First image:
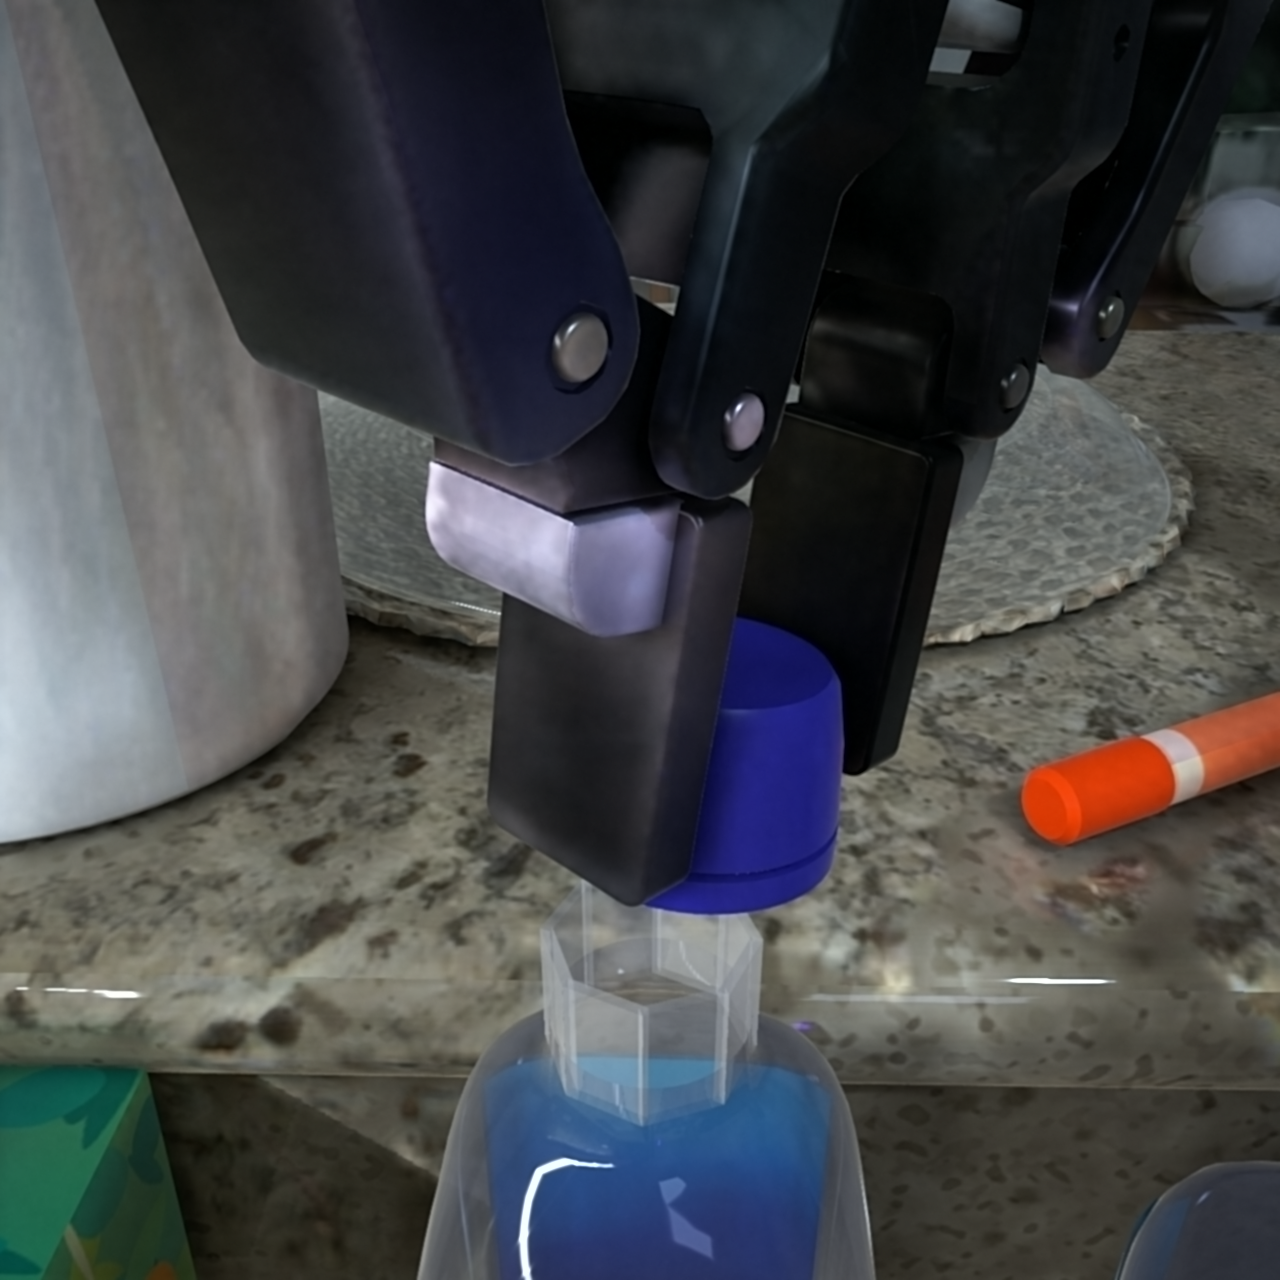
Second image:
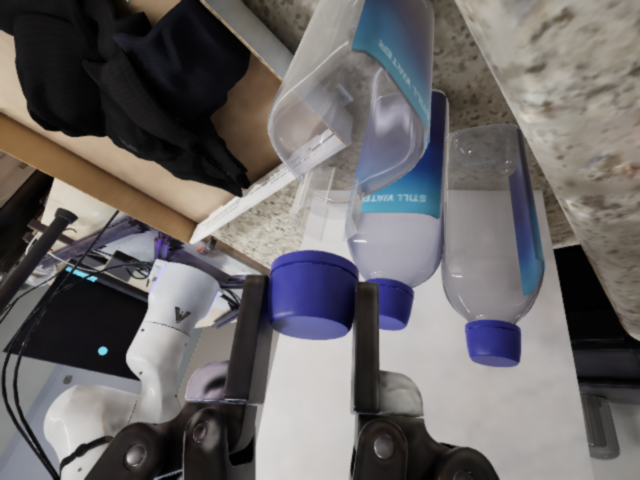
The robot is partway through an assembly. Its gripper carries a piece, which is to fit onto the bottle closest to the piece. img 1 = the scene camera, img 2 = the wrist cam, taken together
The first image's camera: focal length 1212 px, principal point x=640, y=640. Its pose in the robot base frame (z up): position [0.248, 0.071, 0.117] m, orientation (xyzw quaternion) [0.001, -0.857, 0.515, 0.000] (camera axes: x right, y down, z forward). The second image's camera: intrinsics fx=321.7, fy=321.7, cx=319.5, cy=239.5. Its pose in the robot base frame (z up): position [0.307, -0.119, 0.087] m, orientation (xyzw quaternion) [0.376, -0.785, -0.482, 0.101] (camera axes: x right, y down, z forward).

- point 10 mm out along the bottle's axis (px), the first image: x=652, y=865

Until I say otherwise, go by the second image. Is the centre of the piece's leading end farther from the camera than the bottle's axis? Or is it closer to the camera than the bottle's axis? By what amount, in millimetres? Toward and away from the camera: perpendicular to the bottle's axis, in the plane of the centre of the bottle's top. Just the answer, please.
5.1 mm farther

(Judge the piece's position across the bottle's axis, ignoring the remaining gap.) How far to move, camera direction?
5.1 mm toward the camera.
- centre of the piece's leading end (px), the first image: x=688, y=836

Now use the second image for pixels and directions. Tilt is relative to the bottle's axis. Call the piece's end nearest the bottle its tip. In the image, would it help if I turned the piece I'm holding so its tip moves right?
Yes

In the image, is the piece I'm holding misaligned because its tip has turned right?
No
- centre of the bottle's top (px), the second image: x=323, y=224
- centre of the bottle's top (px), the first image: x=651, y=933
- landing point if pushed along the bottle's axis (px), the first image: x=685, y=953

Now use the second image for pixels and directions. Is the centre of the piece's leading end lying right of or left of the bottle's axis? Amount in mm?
1.0 mm right
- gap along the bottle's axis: 16.7 mm

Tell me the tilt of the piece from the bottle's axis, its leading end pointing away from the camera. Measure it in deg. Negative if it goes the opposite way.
1.4
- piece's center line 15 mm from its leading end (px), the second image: x=311, y=310
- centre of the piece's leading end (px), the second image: x=314, y=270
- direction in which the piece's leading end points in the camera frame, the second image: [0.07, -0.84, 0.53]
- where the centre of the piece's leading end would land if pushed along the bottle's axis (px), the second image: x=324, y=232
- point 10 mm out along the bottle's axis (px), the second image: x=317, y=247
